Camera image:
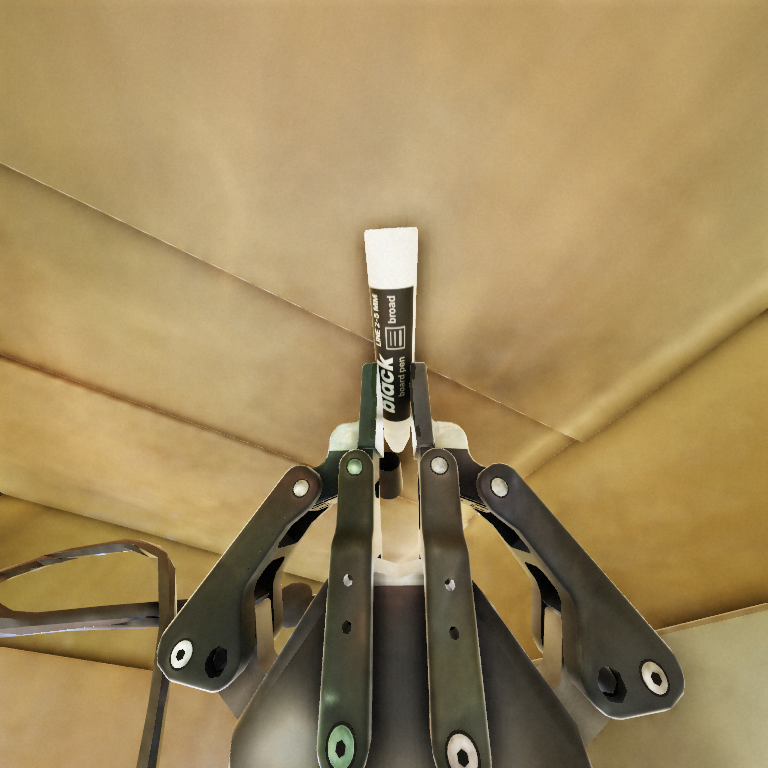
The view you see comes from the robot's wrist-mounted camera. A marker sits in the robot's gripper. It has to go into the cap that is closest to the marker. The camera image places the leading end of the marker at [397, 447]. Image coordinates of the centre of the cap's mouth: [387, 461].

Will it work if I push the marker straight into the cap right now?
No. Tilt the marker's back end 4 degrees further from the camera, pivoting on its leading end. Move the marker 6.0 mm to the left and 3.5 mm nearer to the camera. Then slide it straight in.
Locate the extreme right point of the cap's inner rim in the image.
[399, 461]
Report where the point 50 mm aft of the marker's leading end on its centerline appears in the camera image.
[395, 376]
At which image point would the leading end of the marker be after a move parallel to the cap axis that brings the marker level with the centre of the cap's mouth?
[397, 456]
